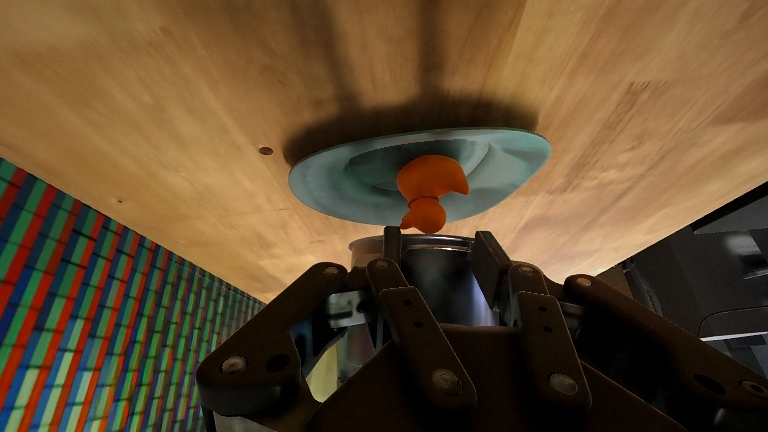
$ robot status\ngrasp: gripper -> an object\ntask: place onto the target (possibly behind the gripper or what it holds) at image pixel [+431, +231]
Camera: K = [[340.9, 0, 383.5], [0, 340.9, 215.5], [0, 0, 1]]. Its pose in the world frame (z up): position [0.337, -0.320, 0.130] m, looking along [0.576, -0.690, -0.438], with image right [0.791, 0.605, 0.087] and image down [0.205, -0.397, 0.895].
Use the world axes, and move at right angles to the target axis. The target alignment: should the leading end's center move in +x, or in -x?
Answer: +x

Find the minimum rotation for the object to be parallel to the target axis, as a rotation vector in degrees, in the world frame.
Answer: [-13, -1, 0]

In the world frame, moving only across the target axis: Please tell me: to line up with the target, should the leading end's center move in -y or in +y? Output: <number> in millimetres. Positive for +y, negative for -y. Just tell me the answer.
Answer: 4

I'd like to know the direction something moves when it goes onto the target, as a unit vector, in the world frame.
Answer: [0.00, 0.00, -1.00]

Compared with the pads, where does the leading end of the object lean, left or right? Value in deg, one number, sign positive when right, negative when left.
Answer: 0

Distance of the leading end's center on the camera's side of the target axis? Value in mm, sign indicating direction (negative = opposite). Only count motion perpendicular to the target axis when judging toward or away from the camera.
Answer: 2

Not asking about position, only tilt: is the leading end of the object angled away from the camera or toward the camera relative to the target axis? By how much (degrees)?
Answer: Toward, 9°

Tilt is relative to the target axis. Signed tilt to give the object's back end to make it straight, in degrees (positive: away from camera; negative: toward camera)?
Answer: -9°

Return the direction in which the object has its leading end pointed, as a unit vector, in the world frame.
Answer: [-0.01, 0.22, -0.97]

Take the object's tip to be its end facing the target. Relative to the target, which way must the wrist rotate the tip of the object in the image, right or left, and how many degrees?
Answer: Left, 9 degrees

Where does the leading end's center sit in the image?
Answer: (422, 249)

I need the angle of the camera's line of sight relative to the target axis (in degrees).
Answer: 68°

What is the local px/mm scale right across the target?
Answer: 1.5

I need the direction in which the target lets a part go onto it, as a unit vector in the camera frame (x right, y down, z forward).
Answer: [-0.09, -0.89, 0.44]

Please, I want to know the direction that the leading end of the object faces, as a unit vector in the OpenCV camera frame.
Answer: [0.04, -0.96, 0.27]

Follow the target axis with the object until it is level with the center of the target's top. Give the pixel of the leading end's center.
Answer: (419, 231)

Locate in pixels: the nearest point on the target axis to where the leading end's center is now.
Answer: (434, 248)
